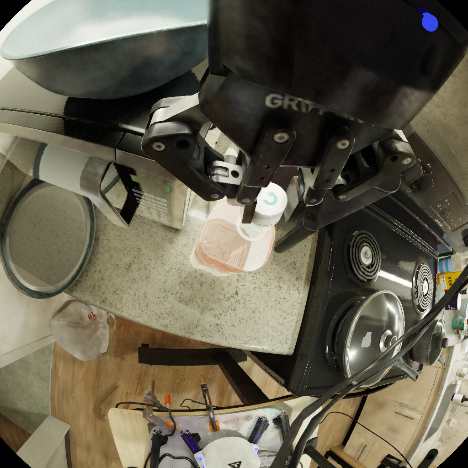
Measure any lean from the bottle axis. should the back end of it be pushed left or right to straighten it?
right
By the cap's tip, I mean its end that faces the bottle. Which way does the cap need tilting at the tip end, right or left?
Left
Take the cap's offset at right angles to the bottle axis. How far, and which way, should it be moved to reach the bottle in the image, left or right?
5.7 mm right
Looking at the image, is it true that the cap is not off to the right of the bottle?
Yes
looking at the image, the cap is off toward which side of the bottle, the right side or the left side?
the left side
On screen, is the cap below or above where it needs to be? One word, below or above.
above
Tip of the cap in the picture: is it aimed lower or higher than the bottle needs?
lower
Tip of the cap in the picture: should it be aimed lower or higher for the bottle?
higher
